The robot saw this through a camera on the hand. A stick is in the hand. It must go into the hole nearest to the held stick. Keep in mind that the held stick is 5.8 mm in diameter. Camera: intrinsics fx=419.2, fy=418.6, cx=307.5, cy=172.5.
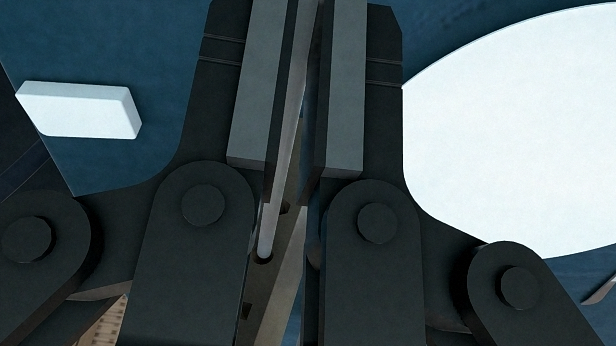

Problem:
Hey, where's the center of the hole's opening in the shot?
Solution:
[262, 254]
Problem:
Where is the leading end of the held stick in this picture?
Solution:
[263, 252]
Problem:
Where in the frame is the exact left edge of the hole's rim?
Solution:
[251, 257]
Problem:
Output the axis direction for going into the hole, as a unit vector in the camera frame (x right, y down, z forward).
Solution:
[0.04, 0.63, 0.78]
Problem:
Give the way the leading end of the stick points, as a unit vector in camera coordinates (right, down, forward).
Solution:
[-0.15, 0.53, 0.83]
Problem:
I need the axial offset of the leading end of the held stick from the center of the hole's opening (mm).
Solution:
2
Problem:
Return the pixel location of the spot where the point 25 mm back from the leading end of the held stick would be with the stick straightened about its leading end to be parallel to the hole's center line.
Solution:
[255, 221]
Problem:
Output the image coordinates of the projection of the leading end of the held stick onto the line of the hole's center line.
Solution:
[261, 251]
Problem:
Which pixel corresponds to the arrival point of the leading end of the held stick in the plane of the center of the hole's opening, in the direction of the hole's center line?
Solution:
[264, 255]
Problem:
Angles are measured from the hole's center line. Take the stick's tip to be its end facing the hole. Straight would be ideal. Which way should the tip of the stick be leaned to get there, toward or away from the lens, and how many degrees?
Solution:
Toward the lens, 9°
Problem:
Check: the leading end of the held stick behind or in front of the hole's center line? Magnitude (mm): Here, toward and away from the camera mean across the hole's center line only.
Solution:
1 mm in front
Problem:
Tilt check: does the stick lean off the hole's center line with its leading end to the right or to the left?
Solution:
left
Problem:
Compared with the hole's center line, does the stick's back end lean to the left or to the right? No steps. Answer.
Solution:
right
